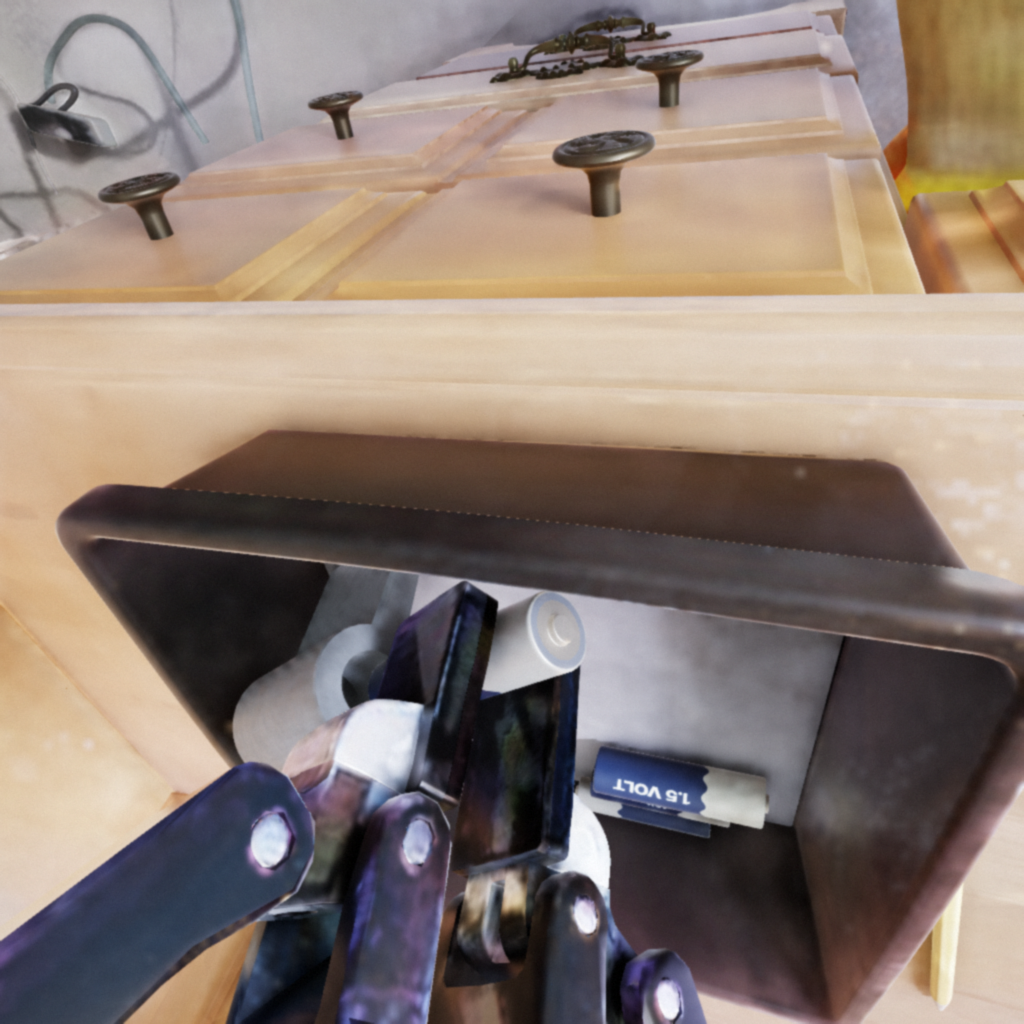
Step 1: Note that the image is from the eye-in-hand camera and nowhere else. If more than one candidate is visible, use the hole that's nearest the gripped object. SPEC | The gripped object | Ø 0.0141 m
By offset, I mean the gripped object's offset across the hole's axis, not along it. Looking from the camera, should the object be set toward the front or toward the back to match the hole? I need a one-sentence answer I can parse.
It should be set toward the front.
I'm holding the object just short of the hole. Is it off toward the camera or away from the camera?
It's off away from the camera.
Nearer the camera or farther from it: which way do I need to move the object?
Nearer the camera.
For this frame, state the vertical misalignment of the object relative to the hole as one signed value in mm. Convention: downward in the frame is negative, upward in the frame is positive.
-3.1 mm
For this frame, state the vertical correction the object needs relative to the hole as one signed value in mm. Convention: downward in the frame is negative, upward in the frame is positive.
+3.1 mm
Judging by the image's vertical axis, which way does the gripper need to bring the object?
Up
